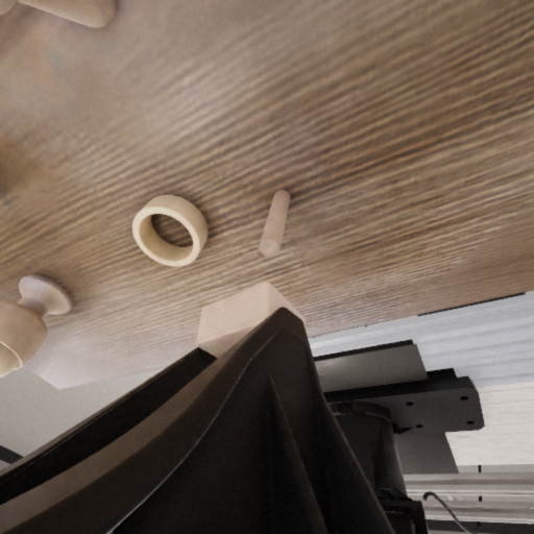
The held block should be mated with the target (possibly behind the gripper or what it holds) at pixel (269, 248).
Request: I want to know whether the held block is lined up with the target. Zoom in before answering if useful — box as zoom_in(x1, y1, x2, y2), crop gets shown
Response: zoom_in(180, 210, 340, 370)
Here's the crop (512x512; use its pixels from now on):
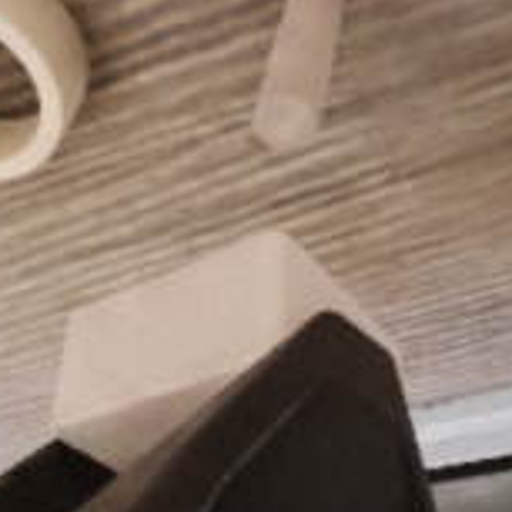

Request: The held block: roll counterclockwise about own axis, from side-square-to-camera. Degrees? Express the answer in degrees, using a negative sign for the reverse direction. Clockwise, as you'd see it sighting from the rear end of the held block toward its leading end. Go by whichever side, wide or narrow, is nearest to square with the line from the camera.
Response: 35

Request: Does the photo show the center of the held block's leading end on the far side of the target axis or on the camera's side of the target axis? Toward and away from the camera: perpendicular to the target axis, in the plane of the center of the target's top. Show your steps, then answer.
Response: Leading end at (239, 331), target at (285, 124)
Gap along the axis ≈ 22.6 mm
Pushed straight on, it lands at (268, 212)
Its miss has a component of 89.4 px away from the camera
Scale that way ≈ 5.82 px/mm
Offset = 89.4 / 5.82 = 15.4 mm
Answer: far side

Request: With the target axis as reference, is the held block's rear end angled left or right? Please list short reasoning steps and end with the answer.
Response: Leading end at (239, 331)
10 mm back along its center line: (236, 405)
If it were straight, that would be at (224, 396)
The difference has a component of 14.5 px right
At about 8.85 px/mm, that's 14.5 / 8.85 = 1.6 mm
Its rear end leans asin(1.6 / 10) = 9° that way, so its leading end points left
Answer: right

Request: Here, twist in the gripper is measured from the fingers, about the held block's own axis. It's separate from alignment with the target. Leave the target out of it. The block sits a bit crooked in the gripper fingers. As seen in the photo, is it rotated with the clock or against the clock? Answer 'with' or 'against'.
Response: with

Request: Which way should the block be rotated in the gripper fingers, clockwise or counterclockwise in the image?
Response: Counterclockwise

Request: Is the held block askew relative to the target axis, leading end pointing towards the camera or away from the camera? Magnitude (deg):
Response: 8° towards

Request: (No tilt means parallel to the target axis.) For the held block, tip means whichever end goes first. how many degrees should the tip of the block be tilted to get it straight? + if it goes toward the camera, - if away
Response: -8°
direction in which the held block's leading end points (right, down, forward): [0.01, -0.74, 0.67]
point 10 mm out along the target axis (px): (274, 171)
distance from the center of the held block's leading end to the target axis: 15.4 mm
